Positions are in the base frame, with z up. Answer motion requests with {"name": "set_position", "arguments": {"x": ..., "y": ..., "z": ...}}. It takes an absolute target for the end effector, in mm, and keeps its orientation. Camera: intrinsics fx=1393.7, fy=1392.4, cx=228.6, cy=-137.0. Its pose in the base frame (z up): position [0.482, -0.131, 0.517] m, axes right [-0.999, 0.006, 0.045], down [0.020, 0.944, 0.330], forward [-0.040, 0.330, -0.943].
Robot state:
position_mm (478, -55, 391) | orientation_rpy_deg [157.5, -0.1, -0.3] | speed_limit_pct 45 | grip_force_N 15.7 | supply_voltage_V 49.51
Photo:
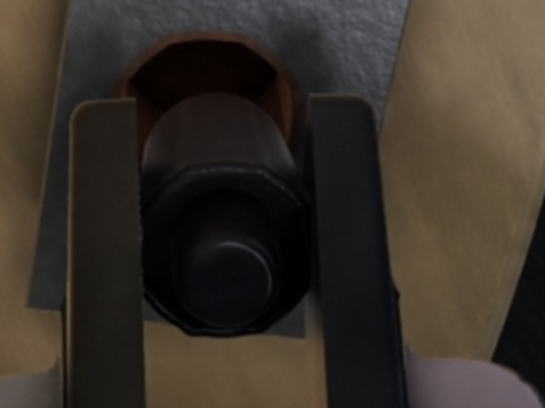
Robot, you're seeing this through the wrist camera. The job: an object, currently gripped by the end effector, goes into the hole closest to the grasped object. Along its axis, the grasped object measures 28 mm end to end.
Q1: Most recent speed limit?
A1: 45%
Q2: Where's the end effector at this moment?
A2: (478, -55, 391)
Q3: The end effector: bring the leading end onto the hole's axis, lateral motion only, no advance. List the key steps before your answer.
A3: Now at (478, -55, 391)
Move by (1, 0, 0)
x: 478 + 1 = 479
y: -55 + 0 = -55
z: 391 + 0 = 391
Answer: {"name": "set_position", "arguments": {"x": 479, "y": -55, "z": 391}}
